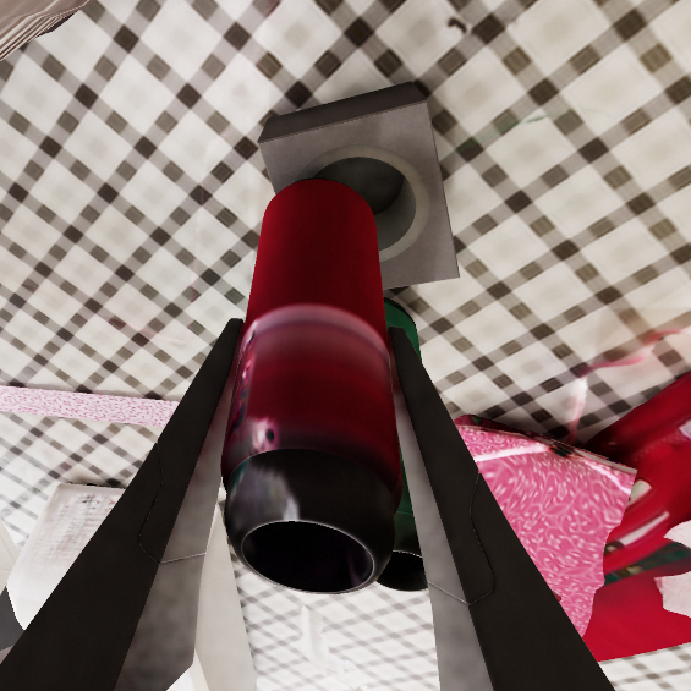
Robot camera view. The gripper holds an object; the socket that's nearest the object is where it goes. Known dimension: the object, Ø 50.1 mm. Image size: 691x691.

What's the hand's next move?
Move the object 18.3 mm right and 3.1 mm toward the camera. Then slide it straight in.
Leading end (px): (318, 219)
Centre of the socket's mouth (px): (358, 208)
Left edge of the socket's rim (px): (302, 209)
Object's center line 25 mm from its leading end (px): (317, 254)
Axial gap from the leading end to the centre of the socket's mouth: 4.0 mm
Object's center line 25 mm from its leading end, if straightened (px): (317, 253)
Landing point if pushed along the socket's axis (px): (318, 214)
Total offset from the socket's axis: 18.6 mm
